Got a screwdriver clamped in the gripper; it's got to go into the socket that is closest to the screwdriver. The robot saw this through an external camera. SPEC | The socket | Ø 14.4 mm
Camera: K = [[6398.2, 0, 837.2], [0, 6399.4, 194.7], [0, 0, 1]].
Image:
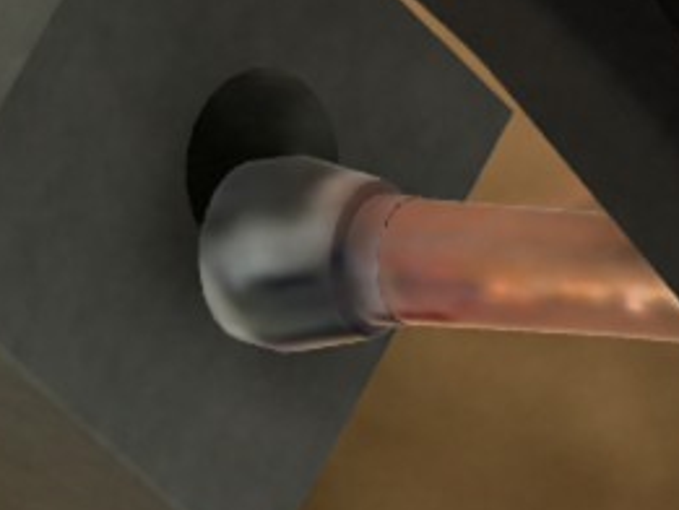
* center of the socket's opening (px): (262, 168)
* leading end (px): (231, 249)
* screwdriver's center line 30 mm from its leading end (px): (588, 272)
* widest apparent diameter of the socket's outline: 200 px
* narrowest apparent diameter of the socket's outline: 151 px
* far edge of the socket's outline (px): (338, 173)
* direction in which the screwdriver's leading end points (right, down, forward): [-0.86, -0.05, 0.50]
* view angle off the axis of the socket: 40.9°
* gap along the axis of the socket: 4 mm
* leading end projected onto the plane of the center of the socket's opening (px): (197, 246)
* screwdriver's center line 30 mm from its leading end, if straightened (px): (520, 269)

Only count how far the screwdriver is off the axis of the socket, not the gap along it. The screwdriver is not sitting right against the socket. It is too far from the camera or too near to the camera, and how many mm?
Too near to the camera, by 6 mm.

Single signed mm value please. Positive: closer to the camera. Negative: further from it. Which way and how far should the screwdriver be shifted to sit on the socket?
-6

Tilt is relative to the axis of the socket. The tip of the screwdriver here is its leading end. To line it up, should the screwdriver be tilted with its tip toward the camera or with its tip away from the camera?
Tilt it 14.0° with its tip away from the camera.

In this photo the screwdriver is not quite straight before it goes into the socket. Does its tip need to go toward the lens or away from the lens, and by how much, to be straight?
Away from the lens, 14.0°

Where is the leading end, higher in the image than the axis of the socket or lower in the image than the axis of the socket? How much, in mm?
lower, 6 mm
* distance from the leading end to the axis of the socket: 8 mm
